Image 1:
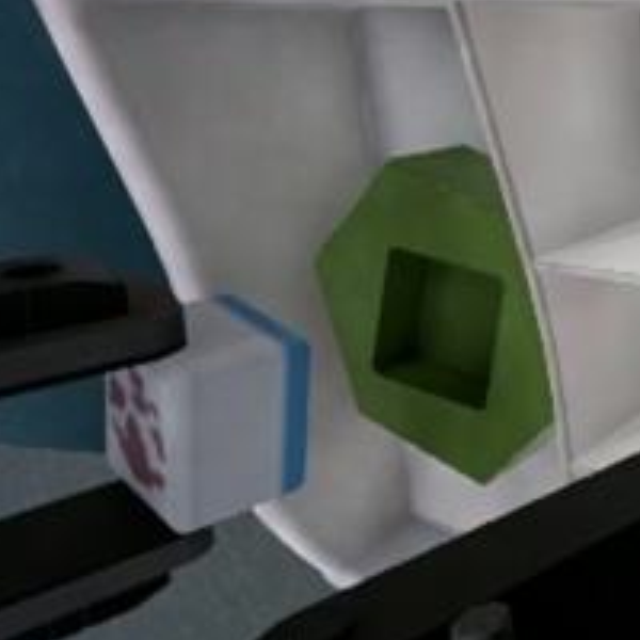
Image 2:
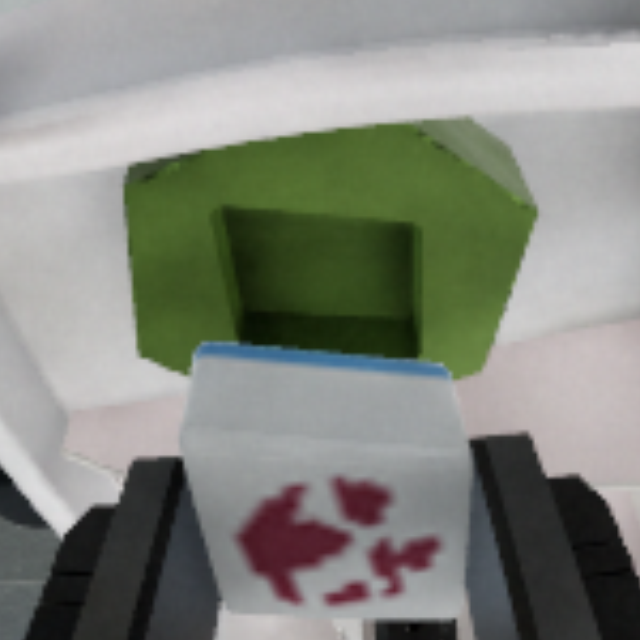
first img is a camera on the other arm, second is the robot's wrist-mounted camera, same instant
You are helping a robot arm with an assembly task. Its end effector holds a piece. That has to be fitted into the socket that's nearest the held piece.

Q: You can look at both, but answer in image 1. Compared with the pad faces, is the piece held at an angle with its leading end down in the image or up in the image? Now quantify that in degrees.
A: Down, 2 degrees
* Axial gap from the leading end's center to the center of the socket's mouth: 32 mm
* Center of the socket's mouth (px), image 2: (324,291)
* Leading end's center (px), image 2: (332,438)
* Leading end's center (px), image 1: (270,386)
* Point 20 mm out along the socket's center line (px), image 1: (347,364)
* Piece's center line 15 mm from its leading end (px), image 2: (337,522)
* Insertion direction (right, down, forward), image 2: [0.00, -0.68, 0.73]
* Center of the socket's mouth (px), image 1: (434,328)
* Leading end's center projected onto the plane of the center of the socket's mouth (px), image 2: (323,276)
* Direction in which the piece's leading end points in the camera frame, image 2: [0.02, -0.52, 0.86]
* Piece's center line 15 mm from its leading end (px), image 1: (166,417)
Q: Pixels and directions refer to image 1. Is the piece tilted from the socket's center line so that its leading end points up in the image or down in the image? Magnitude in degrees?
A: Down, 7 degrees
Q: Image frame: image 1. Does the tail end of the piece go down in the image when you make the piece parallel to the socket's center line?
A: Yes
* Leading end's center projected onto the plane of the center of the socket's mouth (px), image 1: (423,324)
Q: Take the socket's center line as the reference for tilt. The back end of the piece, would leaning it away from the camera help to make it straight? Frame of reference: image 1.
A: No
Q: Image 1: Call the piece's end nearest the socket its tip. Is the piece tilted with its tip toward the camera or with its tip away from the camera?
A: It's tilted 10° with its tip toward the camera.
